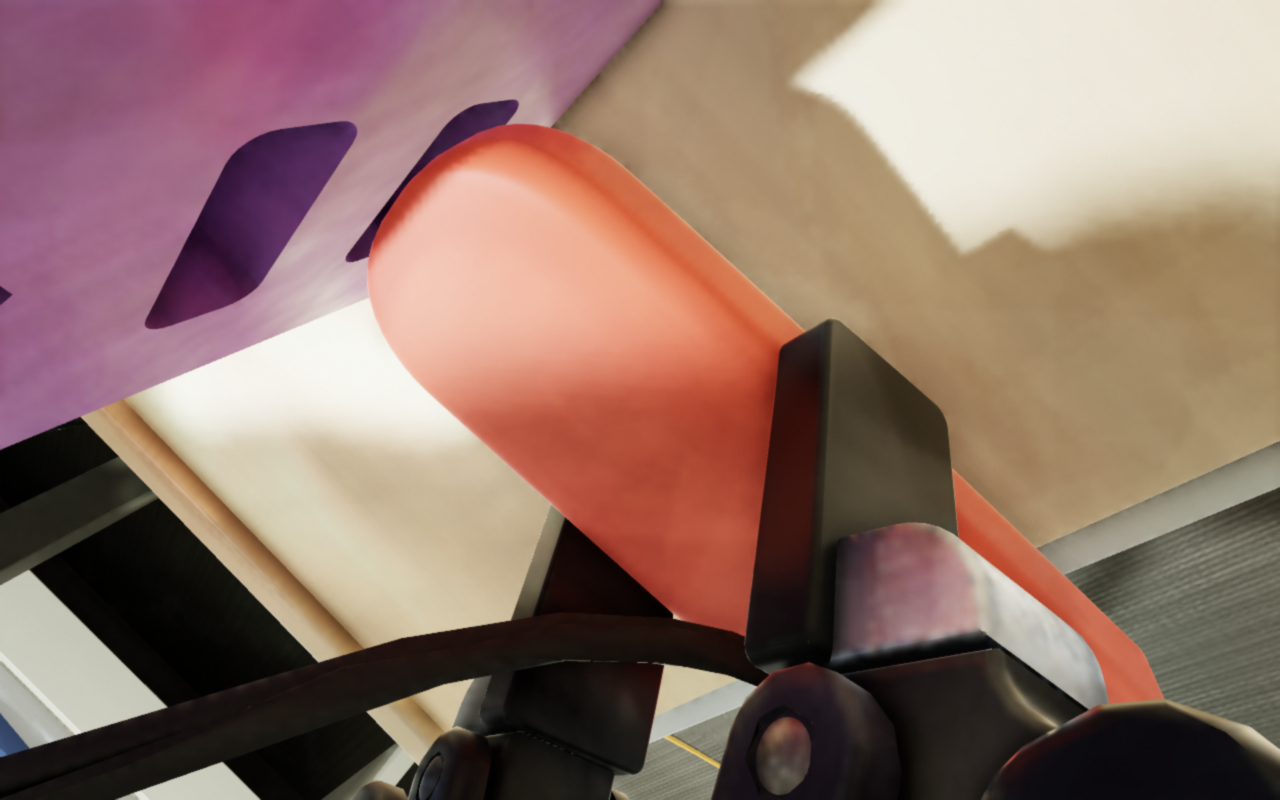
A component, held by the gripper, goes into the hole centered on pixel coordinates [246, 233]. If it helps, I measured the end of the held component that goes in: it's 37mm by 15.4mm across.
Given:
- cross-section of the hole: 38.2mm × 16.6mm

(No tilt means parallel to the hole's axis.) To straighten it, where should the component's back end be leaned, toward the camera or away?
It should be leaned toward the camera.
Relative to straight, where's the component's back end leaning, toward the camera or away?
It's leaning away from the camera.
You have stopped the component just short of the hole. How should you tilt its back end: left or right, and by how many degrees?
Left, 11°
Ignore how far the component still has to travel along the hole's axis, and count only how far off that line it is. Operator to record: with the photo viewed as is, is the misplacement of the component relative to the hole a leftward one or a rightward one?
Rightward
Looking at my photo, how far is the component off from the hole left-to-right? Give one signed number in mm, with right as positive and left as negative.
+18.5 mm
